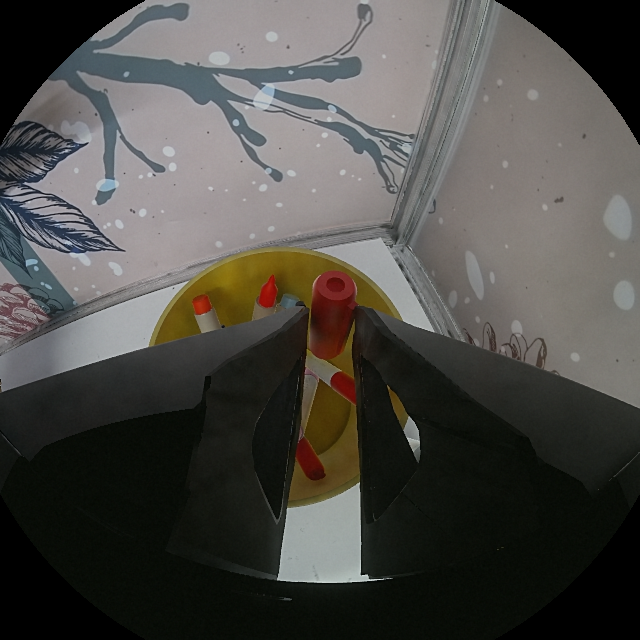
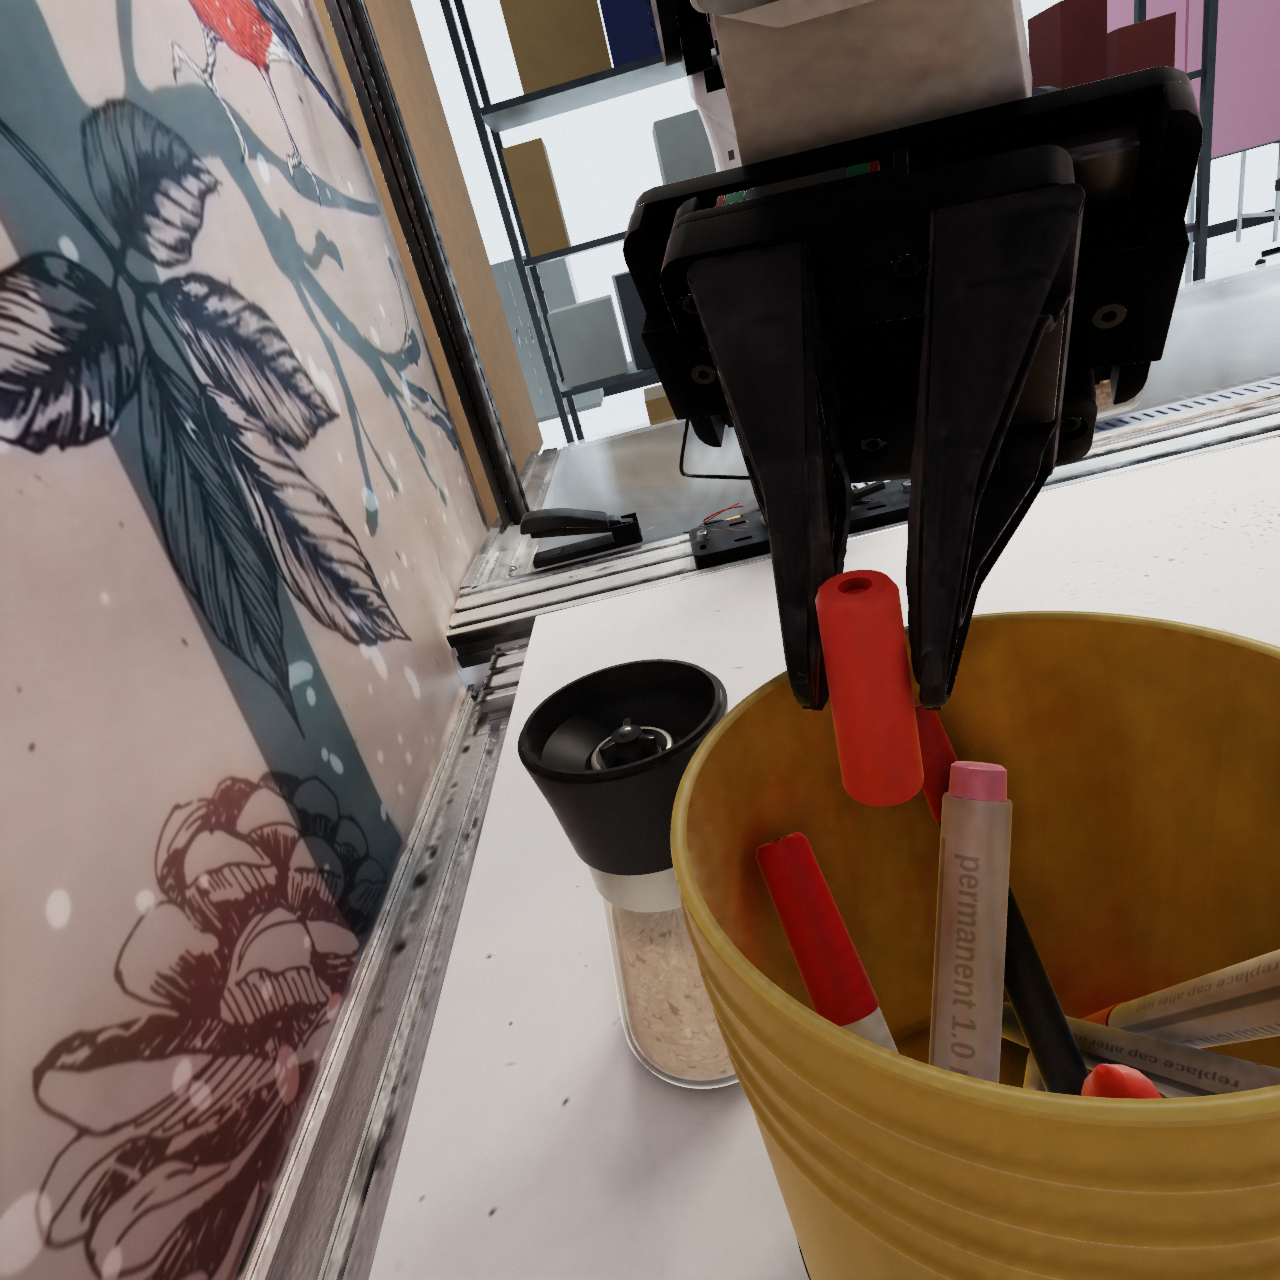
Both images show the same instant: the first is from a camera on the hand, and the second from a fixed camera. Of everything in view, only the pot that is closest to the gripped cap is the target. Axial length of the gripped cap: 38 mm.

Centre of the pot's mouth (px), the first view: (272, 355)
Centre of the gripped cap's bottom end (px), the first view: (325, 344)
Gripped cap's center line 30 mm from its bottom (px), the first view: (332, 301)
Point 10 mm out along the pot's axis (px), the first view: (269, 346)
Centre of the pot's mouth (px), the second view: (1015, 772)
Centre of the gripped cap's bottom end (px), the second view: (882, 780)
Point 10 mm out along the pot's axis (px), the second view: (1012, 722)
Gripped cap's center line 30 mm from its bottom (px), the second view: (861, 631)
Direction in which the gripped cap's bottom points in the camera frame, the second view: [0.25, 0.85, 0.46]
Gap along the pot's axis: 2 mm
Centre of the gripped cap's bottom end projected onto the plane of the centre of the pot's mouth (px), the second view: (884, 790)
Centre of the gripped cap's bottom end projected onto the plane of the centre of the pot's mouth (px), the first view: (325, 346)
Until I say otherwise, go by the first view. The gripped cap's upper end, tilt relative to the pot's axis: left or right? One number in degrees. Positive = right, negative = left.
-0.3
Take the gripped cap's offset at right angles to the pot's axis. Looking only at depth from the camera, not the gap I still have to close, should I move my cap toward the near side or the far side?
Toward the near side.
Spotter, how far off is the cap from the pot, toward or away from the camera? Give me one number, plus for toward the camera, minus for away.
-3 mm
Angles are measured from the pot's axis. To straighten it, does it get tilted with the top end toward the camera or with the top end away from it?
Top toward
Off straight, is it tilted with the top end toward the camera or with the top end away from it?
Top away
